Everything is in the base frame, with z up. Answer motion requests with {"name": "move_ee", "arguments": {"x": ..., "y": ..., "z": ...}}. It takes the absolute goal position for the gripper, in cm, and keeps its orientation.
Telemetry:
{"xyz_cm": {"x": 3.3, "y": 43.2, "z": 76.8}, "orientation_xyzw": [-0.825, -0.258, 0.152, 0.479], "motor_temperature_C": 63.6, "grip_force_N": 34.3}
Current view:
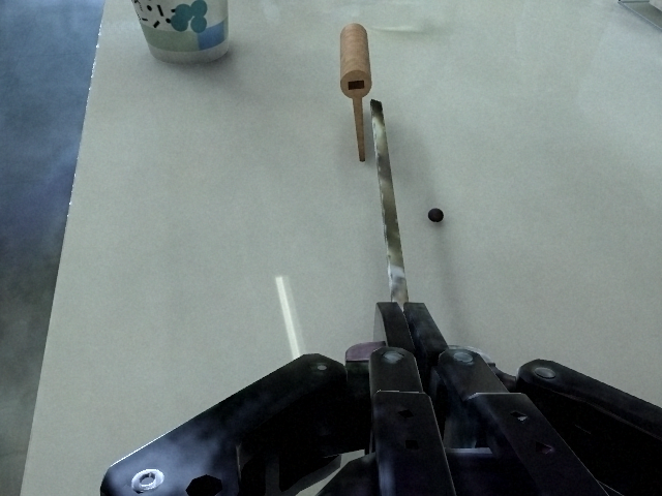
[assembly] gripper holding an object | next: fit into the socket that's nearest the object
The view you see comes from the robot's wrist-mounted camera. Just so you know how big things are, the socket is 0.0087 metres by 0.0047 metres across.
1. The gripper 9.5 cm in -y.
{"name": "move_ee", "arguments": {"x": 3.3, "y": 33.7, "z": 76.8}}
